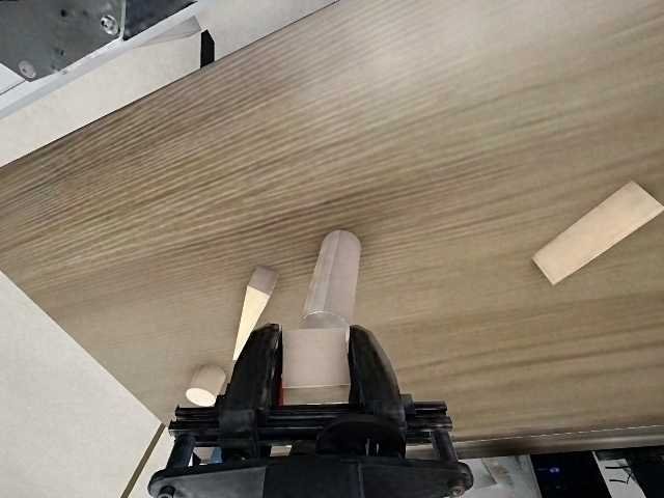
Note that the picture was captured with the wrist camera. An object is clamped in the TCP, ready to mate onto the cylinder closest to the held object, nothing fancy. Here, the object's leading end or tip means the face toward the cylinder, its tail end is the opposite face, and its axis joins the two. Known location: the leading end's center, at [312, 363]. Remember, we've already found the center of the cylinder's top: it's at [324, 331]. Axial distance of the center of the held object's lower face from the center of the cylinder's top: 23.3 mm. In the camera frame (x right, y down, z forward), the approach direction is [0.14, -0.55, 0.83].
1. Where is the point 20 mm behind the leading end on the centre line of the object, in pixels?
[314, 400]

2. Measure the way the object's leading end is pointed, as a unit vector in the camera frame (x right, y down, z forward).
[-0.08, -0.67, 0.73]

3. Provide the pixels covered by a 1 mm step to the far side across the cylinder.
1.2

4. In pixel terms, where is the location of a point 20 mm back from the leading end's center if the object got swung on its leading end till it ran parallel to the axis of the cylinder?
[305, 396]

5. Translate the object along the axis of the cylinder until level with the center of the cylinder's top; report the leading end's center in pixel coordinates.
[319, 331]

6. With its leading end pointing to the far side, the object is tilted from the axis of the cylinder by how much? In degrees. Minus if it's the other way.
-7.2

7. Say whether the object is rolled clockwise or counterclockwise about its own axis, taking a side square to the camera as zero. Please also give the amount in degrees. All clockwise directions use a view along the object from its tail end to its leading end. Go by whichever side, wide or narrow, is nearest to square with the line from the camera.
Clockwise, 2.7°

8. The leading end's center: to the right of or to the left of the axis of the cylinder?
Left

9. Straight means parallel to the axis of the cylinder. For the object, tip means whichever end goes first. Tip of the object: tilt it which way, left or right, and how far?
13.7° to the right
